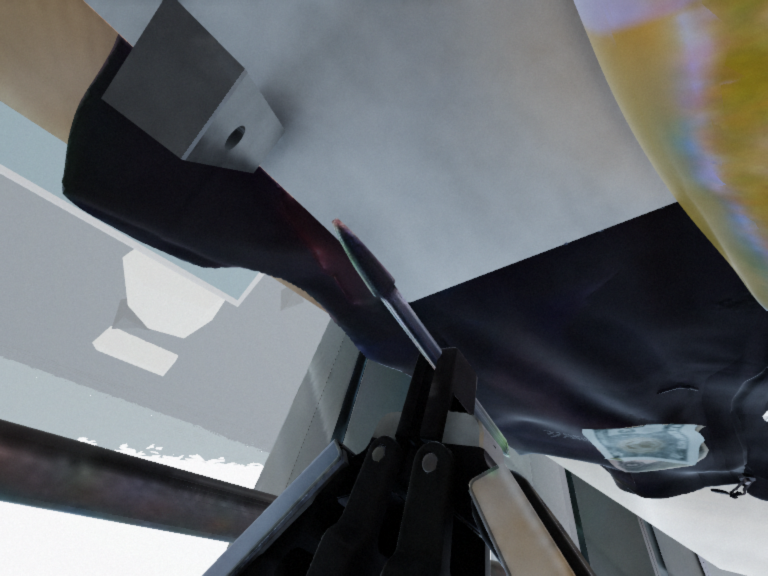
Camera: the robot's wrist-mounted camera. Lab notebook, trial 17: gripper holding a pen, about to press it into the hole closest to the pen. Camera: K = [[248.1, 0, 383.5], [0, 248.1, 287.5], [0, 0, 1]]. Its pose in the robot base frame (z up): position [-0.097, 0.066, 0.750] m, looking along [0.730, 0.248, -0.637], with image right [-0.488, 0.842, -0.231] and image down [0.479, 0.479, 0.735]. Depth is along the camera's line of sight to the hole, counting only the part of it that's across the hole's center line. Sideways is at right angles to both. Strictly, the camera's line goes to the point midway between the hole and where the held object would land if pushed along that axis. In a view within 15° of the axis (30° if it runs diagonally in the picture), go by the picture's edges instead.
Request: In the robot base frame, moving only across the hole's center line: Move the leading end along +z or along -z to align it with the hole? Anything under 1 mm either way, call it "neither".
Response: +z
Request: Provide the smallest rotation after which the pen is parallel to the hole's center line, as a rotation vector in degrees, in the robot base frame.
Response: [-12, 3, 6]
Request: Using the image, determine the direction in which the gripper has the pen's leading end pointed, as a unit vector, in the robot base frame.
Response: [-0.33, -0.92, -0.21]
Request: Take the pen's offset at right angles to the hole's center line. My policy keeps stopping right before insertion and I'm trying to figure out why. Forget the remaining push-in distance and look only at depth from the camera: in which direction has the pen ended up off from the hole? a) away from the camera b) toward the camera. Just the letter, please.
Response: a
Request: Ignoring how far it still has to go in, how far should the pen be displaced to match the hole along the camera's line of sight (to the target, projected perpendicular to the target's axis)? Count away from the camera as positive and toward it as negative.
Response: -1.6 mm
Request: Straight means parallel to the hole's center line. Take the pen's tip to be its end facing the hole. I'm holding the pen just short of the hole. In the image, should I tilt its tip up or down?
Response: Down
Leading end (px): (333,219)
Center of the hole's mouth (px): (235,138)
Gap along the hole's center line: 32.5 mm
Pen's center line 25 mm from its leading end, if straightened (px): (387,266)
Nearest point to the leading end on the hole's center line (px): (332,222)
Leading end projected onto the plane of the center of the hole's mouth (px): (239,136)
